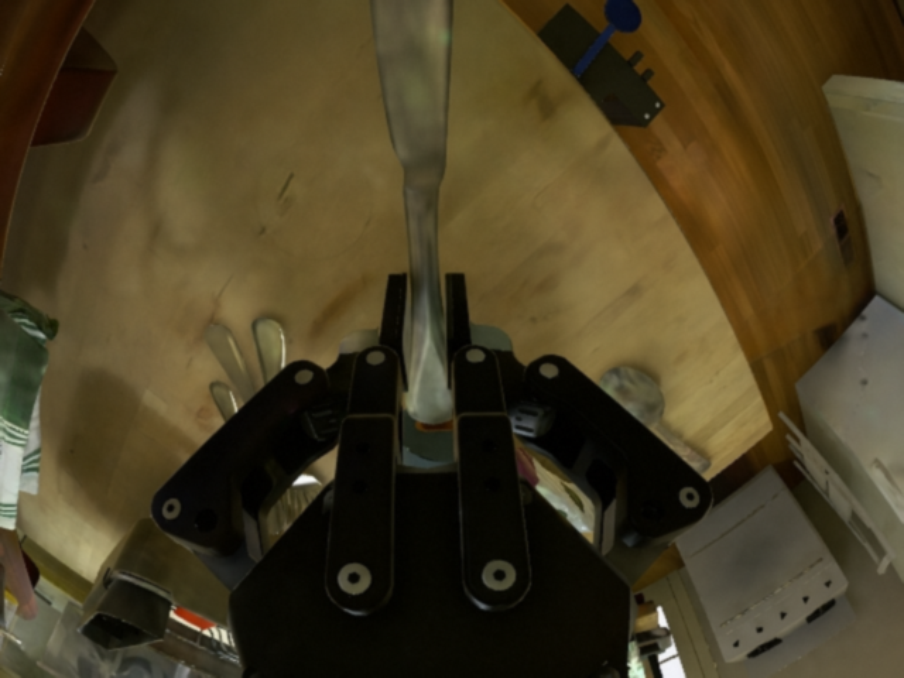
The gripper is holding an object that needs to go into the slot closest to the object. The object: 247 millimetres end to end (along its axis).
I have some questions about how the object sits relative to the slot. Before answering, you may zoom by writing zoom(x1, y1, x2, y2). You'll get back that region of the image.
zoom(260, 220, 570, 530)
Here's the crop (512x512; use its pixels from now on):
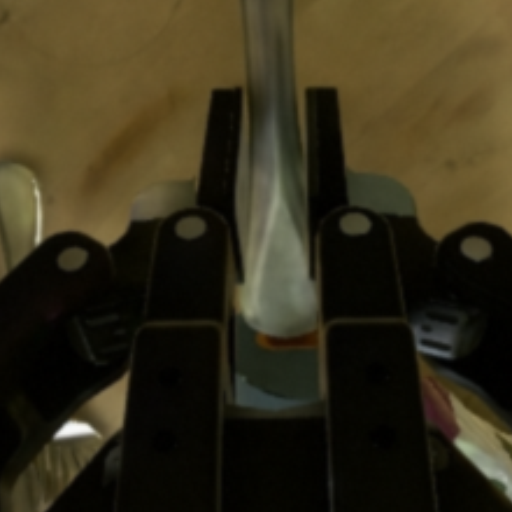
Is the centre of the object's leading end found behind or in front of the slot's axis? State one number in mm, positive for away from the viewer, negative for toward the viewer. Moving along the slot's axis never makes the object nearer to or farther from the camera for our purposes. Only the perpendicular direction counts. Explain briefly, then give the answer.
Leading end at (288, 334), slot at (310, 337)
Gap along the axis ≈ 12.2 mm
Pushed straight in, it lands at (289, 363)
Its miss has a component of 25.9 px toward the viewer
Scale that way ≈ 2.16 px/mm
Offset = 25.9 / 2.16 = 12.0 mm
Answer: -12.0
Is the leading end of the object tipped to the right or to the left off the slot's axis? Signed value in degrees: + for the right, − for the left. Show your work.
Leading end at (288, 334)
50 mm back along its center line: (279, 209)
If it were straight, that would be at (281, 185)
The difference has a component of 2.0 px to the left
At about 4.02 px/mm, that's 2.0 / 4.02 = 0.5 mm
Its back end leans asin(0.5 / 50) = 1° that way, so its leading end points to the right
Answer: 1
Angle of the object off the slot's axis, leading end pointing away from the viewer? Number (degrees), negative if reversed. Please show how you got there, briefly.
If it were straight, the object would be seen about 49° from end-on
It's seen about 37° from end-on
Its back end leans 49 - 37 = 12° toward the viewer, so its leading end points away from the viewer
Answer: 12
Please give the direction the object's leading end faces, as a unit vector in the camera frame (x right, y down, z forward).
[0.01, 0.75, 0.67]
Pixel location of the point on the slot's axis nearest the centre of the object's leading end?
(309, 307)
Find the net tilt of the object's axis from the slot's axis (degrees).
12
